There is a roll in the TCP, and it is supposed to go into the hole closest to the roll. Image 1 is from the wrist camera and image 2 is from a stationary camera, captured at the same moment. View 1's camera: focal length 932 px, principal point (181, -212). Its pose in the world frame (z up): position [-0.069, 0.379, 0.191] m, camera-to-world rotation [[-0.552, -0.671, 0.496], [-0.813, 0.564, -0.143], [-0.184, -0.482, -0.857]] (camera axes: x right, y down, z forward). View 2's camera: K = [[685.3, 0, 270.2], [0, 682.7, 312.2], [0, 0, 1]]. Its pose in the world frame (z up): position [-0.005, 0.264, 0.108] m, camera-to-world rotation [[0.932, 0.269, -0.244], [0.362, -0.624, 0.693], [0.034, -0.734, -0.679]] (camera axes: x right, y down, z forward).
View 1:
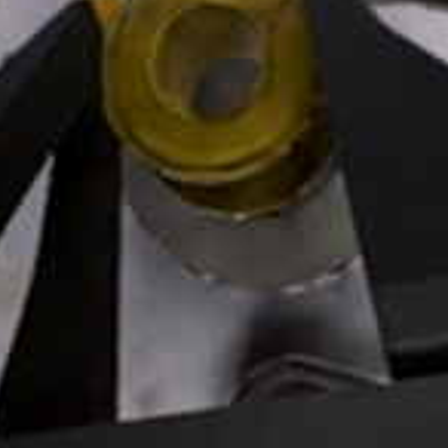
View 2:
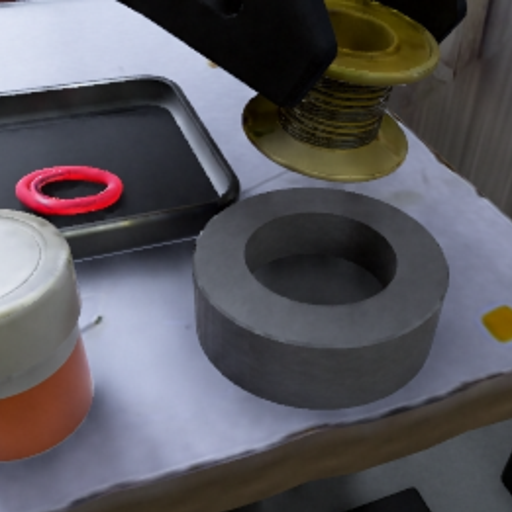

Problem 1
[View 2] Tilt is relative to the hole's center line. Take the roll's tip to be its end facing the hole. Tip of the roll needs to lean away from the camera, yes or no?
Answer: No

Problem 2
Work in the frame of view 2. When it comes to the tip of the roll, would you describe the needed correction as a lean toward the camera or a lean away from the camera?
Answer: Toward

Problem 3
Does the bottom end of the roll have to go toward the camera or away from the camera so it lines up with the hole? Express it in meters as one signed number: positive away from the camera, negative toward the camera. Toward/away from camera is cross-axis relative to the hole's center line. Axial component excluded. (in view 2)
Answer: -0.002

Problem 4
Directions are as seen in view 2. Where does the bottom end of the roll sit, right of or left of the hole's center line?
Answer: Left

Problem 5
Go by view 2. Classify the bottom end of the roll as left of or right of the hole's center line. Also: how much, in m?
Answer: Left, 0.002 m

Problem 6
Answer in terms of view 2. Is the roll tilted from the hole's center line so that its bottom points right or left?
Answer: Left
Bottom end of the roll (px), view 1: (237, 104)
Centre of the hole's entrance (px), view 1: (258, 117)
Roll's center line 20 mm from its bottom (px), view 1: (207, 58)
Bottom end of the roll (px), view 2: (324, 134)
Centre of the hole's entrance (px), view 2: (320, 255)
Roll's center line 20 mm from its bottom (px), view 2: (350, 31)
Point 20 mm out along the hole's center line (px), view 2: (329, 173)
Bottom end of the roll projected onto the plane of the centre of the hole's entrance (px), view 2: (313, 248)
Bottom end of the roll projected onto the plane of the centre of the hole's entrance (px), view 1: (257, 133)

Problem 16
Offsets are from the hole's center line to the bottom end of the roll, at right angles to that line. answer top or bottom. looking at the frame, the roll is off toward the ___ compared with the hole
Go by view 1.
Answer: bottom

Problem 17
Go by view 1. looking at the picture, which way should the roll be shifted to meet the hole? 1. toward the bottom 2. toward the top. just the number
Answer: 2
